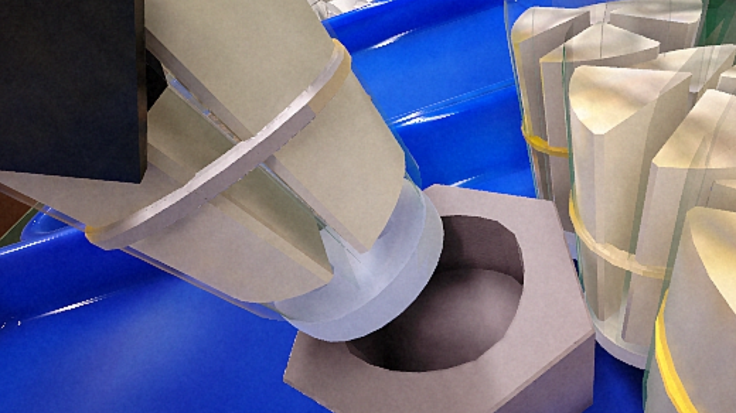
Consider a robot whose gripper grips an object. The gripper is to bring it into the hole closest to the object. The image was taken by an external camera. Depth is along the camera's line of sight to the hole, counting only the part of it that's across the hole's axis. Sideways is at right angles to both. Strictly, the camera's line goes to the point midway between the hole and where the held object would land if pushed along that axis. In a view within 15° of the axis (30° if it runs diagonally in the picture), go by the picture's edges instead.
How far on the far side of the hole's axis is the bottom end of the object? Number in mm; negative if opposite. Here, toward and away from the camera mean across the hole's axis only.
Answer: +7

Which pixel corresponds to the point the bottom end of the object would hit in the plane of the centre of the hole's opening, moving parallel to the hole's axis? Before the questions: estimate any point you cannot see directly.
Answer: (385, 284)

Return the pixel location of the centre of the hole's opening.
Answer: (430, 280)

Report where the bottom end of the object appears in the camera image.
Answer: (370, 262)

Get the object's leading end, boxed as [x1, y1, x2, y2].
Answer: [300, 199, 446, 344]

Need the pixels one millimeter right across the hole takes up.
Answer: 4.5

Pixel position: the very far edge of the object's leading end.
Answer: (348, 221)

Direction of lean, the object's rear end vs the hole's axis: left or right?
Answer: Left

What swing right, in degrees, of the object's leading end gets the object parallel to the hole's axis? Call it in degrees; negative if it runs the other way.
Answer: -10

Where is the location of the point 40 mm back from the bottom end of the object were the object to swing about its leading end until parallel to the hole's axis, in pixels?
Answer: (240, 78)

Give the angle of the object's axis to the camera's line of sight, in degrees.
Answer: 52°
